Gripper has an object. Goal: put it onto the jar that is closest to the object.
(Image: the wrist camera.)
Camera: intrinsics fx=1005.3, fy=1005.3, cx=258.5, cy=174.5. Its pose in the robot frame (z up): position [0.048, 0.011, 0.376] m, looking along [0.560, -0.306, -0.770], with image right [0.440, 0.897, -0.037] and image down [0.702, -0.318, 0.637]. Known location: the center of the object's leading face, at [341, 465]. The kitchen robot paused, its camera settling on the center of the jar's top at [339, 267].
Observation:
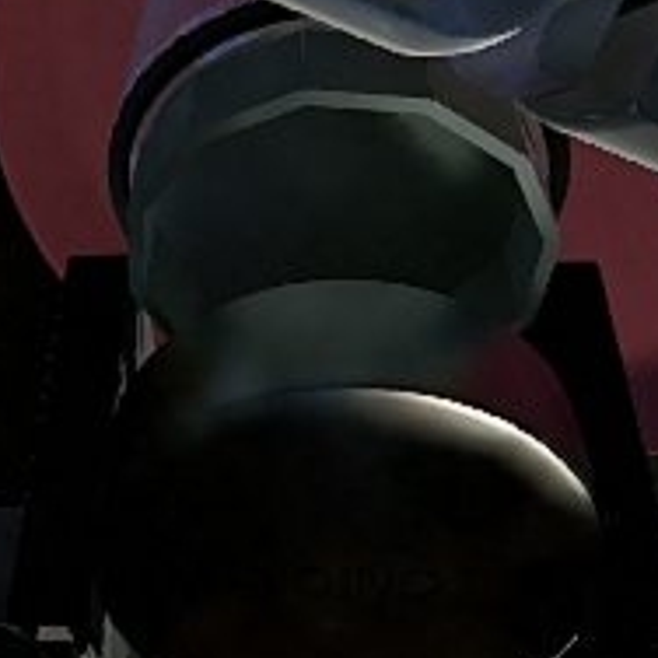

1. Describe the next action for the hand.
Swing the object's back end 9° further from the camera, pivoting on its leading end. Shift the object 19.4 mm nearer to the camera. Then push it straight on.

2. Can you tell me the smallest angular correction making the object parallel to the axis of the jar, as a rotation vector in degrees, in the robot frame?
[4, 8, 0]

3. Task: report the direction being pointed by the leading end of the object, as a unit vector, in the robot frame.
[0.14, -0.08, -0.99]

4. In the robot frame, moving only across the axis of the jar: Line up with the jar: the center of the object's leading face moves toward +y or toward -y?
+y

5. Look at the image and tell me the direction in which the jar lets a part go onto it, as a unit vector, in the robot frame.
[0.00, 0.00, -1.00]

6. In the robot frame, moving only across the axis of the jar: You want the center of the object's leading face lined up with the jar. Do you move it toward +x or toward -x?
-x

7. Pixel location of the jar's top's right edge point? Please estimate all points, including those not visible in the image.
[560, 262]

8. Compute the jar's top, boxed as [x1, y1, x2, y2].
[125, 89, 558, 401]

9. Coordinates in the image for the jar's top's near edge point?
[333, 89]

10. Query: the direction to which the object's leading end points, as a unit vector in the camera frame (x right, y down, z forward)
[0.03, -0.51, 0.86]

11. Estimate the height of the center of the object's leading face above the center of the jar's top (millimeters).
6.6 mm

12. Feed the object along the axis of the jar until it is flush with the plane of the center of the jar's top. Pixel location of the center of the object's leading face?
[339, 407]

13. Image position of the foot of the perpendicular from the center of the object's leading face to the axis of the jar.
[341, 324]

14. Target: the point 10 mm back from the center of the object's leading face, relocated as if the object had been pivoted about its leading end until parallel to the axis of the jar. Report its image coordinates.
[343, 564]
